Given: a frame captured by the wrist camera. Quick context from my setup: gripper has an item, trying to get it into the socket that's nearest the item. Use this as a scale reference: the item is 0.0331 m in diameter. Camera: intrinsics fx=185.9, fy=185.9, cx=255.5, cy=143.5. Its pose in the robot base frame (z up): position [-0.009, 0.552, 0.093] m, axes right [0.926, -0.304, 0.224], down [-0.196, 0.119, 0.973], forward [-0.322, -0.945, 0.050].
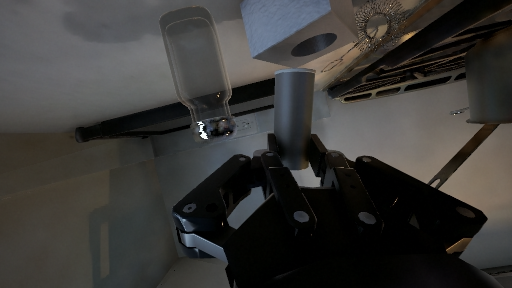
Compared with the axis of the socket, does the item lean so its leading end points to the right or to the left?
right

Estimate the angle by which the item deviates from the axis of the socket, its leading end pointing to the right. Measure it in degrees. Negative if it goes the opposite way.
15

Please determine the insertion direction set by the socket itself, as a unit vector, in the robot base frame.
[0.00, 0.00, -1.00]

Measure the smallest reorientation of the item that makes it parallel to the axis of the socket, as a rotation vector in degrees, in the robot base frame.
[-5, 15, 0]

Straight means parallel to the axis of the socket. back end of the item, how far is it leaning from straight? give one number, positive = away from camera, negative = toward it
+5°

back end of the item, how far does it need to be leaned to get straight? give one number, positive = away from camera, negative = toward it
-5°

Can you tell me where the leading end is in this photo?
(294, 71)

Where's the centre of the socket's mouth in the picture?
(313, 46)

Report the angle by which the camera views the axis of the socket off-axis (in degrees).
70°

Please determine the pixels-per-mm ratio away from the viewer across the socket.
0.5

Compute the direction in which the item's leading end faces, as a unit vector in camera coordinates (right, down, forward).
[0.01, -0.98, -0.21]

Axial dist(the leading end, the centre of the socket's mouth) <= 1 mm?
no

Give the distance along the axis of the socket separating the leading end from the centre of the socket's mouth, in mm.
15.5 mm

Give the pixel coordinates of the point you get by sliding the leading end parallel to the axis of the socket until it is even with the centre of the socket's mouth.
(290, 52)
